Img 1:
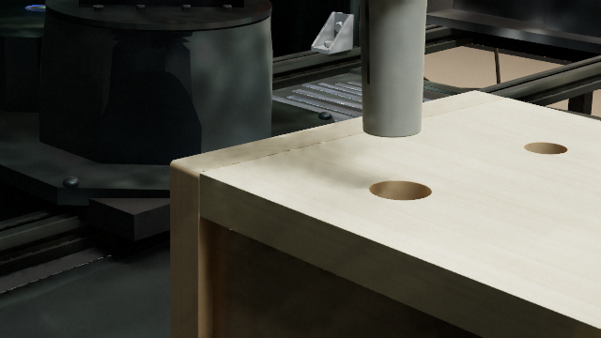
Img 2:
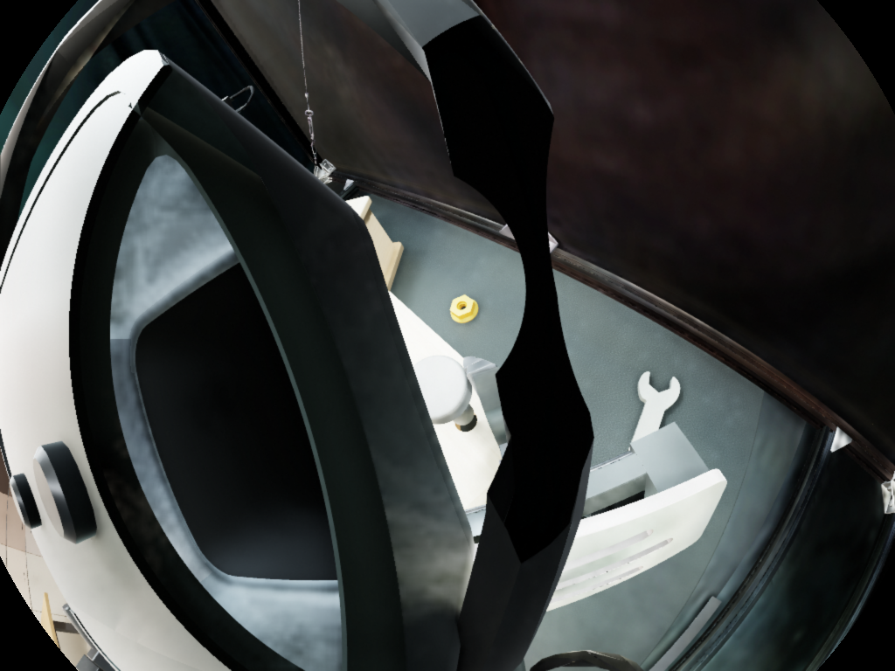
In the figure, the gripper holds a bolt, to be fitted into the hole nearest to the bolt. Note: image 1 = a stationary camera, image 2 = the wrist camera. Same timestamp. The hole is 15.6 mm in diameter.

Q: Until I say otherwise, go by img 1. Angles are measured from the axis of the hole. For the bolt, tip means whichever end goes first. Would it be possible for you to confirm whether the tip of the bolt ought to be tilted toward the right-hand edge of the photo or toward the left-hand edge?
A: It ought to be tilted toward the left-hand edge.
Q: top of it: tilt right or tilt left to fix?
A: right
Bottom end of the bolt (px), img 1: x=392, y=130
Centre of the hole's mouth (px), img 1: x=400, y=190
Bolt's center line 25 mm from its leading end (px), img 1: x=392, y=30
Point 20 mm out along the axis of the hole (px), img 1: x=403, y=112
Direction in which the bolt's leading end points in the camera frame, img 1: [0.01, 0.96, 0.28]
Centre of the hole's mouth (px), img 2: x=465, y=420
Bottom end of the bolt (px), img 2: x=463, y=414
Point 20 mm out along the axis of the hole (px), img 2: x=456, y=412
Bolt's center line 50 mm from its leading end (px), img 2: x=436, y=388
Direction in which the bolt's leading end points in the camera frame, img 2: [0.30, 0.45, 0.84]
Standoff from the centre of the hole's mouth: 1.54 cm
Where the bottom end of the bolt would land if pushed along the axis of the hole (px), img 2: x=469, y=420
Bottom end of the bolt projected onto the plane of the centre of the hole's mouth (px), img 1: x=389, y=189
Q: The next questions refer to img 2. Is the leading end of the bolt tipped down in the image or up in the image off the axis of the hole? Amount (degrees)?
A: Up, 1.5°
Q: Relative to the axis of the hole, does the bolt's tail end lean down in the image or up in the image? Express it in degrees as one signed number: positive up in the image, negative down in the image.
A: -1.5
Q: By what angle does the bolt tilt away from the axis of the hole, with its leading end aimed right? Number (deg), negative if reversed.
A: -1.7
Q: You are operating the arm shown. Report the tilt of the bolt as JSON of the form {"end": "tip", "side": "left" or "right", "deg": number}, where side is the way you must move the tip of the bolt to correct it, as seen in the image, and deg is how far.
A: {"end": "tip", "side": "right", "deg": 1.7}
